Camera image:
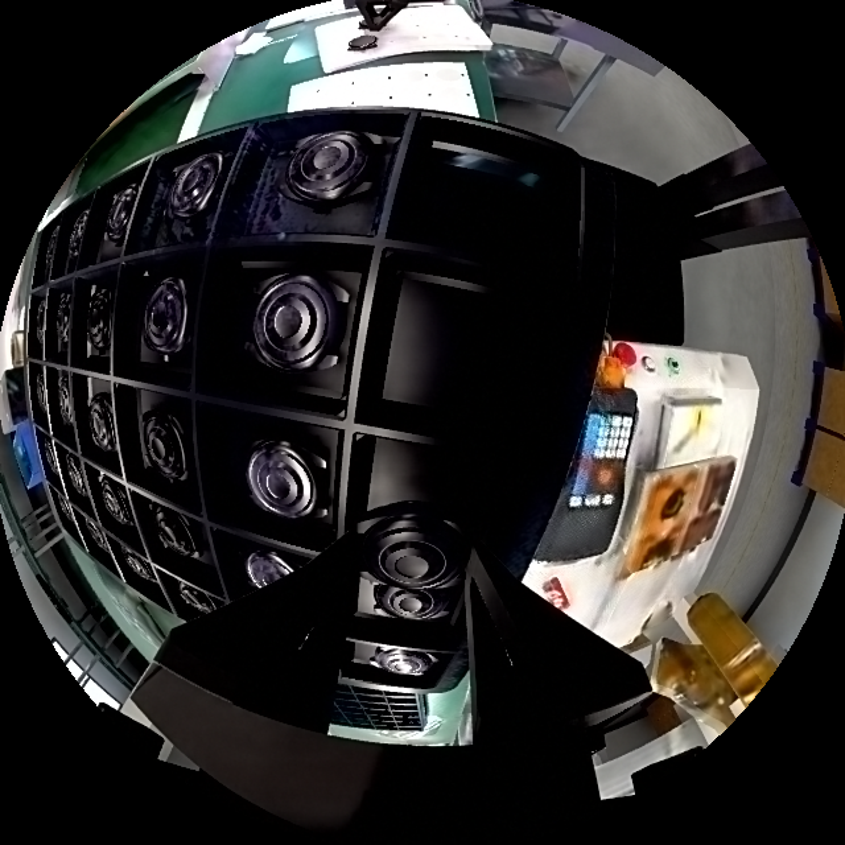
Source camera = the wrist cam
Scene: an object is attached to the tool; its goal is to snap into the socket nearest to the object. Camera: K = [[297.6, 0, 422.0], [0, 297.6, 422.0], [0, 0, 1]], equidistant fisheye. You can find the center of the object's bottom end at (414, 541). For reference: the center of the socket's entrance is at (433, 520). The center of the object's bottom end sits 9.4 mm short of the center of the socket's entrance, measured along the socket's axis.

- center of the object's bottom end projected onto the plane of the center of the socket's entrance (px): (414, 526)
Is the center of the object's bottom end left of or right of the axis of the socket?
left
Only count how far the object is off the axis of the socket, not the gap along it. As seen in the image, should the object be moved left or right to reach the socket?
Right
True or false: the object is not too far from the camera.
False
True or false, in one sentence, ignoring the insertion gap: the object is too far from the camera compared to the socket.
True, it is too far from the camera.
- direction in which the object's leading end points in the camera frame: [0.03, -0.36, 0.93]
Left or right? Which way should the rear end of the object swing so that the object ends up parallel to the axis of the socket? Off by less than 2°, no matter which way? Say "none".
none
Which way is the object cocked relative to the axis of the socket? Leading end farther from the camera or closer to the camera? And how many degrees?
closer, 6°
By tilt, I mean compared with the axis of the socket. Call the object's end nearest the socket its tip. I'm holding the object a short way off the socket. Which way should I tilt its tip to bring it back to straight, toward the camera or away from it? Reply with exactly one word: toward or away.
away
